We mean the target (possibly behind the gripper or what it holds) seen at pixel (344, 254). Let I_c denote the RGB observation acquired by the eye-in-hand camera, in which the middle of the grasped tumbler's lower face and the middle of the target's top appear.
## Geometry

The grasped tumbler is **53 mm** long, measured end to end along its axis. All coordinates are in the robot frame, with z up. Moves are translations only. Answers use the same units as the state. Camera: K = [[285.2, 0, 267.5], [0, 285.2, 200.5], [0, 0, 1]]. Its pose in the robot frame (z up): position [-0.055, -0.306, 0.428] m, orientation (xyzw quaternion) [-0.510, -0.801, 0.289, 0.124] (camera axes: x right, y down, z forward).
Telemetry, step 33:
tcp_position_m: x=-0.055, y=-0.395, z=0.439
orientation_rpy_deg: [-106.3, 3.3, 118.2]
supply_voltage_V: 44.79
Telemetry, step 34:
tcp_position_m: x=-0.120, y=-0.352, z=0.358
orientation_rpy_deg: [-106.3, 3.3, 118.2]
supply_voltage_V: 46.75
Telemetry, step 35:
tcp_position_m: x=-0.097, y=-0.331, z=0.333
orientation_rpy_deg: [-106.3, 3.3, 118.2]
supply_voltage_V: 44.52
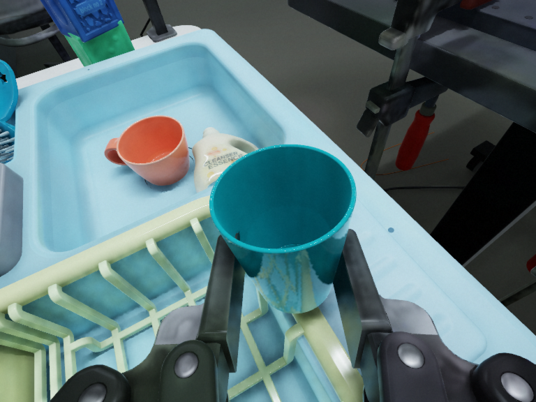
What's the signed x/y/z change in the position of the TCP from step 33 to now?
x=-0.042, y=0.064, z=-0.106
